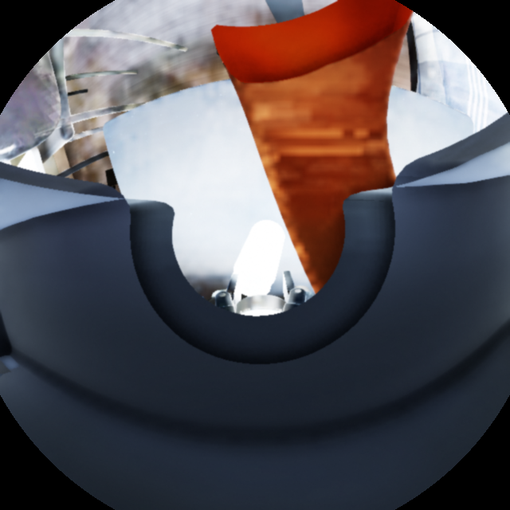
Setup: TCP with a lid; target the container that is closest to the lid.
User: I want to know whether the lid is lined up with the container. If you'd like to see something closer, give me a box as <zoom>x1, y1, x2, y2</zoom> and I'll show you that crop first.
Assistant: <zoom>230, 240, 350, 360</zoom>
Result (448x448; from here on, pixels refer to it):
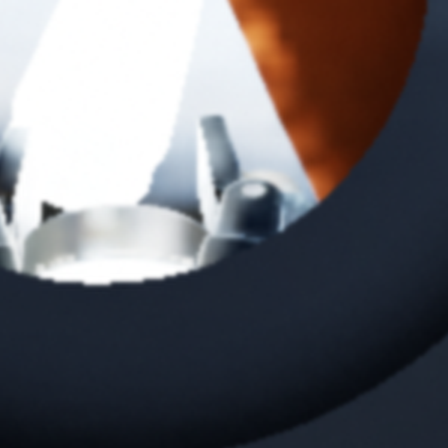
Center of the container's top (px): [75, 166]
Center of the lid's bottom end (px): [118, 256]
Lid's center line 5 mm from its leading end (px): [118, 275]
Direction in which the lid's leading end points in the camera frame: [0.01, -0.71, 0.70]
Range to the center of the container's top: 18.9 cm
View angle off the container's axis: 51°
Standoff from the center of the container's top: 25.7 mm
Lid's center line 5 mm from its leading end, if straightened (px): [113, 274]
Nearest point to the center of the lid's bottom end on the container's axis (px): [45, 246]
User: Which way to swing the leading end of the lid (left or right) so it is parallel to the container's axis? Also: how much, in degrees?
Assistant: 15° right
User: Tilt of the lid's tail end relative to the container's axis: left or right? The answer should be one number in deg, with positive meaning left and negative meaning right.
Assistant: -15
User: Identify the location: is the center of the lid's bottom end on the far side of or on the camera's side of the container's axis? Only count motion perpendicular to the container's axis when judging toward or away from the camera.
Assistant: Camera's side
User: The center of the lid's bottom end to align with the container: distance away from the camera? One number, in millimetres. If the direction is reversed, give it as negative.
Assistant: 5.6
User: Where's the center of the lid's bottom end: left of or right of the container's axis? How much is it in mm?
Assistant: 16.4 mm right
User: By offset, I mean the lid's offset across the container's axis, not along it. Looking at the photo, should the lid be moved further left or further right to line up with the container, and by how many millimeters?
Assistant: Further left, 16.4 mm
